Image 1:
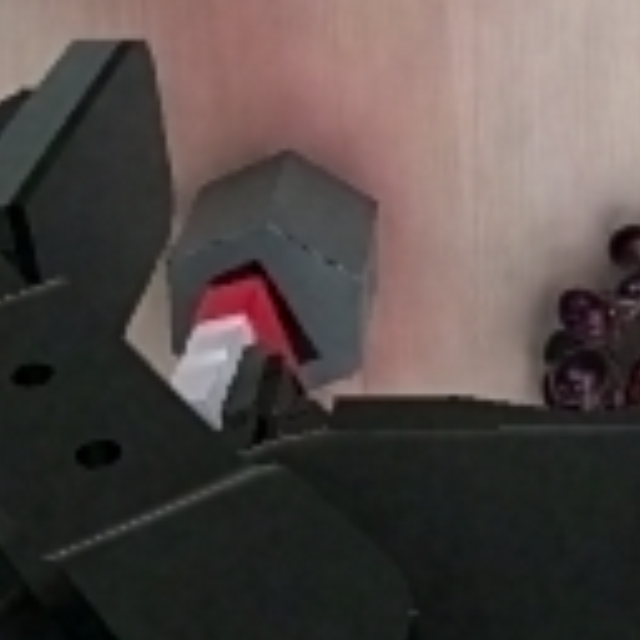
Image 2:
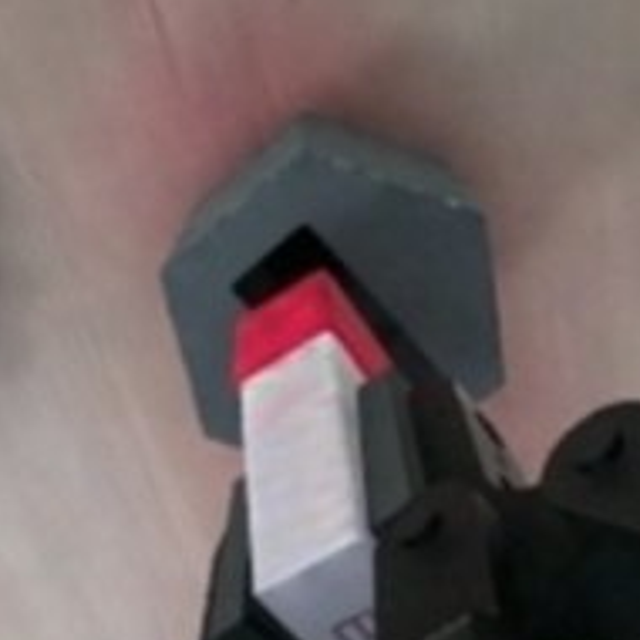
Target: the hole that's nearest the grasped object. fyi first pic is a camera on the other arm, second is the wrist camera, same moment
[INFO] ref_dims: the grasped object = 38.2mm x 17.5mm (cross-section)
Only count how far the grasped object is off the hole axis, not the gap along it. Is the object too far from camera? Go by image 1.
No
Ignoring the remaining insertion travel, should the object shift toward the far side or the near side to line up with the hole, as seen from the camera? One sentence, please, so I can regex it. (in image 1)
It should shift toward the far side.
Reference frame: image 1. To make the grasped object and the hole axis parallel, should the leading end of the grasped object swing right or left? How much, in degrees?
3 deg left
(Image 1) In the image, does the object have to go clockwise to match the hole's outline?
No.
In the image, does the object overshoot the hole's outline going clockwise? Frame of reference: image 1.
Yes.
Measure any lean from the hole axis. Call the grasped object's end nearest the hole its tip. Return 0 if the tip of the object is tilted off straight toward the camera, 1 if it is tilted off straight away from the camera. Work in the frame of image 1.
1
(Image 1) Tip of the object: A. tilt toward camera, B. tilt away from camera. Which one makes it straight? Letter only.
A
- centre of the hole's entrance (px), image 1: [264, 318]
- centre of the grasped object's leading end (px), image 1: [257, 336]
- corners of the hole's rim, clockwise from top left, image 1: [206, 279], [258, 258], [322, 357], [271, 376]
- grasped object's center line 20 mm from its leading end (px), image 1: [243, 370]
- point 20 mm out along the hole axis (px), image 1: [253, 354]
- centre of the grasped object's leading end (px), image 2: [341, 378]
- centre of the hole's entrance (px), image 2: [337, 330]
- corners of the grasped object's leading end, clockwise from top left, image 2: [234, 321], [324, 265], [439, 432], [356, 478]
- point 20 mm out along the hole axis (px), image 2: [340, 376]
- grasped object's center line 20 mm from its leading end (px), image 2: [351, 441]
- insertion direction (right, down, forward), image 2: [-0.06, -0.51, 0.86]
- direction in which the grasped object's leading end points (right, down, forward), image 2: [-0.10, -0.56, 0.82]
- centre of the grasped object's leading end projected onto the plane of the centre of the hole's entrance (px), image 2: [339, 345]
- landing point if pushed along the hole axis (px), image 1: [265, 311]
